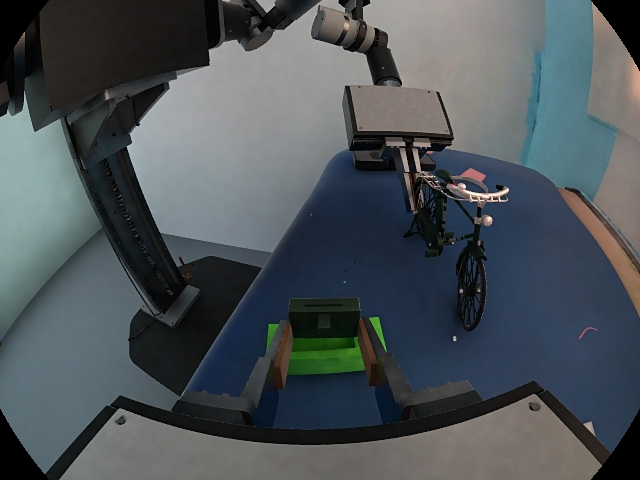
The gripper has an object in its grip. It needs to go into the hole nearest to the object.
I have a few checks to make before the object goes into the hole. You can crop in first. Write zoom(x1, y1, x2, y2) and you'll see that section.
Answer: zoom(260, 270, 380, 390)
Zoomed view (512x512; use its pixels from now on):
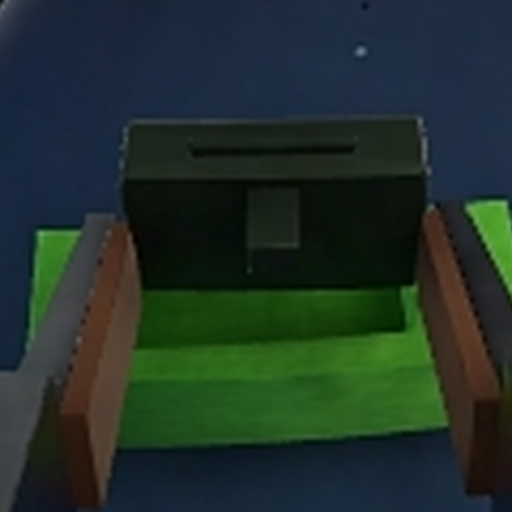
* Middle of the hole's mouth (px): [266, 295]
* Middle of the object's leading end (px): [278, 256]
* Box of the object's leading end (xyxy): [139, 216, 417, 293]
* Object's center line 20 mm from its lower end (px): [274, 184]
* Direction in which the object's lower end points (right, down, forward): [0.04, 0.78, 0.62]
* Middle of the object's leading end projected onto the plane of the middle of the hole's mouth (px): [279, 283]
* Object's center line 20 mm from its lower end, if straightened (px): [274, 185]

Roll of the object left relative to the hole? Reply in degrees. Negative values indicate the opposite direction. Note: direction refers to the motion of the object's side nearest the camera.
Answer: 3

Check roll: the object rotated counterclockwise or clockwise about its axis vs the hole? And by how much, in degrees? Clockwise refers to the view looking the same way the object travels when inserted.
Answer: Clockwise, 3 degrees

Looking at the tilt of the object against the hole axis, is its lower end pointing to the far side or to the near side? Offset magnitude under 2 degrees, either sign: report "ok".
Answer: ok

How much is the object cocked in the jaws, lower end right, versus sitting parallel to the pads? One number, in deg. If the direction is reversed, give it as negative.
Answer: 0

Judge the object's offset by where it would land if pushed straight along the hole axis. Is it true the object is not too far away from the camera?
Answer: No

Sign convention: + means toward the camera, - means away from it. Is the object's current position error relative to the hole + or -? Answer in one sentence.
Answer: The error is -.

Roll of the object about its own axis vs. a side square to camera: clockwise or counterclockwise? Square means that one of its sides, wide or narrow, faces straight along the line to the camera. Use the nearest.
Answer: Clockwise

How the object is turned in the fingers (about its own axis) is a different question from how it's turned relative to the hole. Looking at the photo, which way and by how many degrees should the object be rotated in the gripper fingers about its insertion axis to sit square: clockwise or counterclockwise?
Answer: counterclockwise, 2°

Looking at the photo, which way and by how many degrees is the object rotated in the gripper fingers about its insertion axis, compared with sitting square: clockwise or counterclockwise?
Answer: clockwise, 2°
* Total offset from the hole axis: 0.003 m
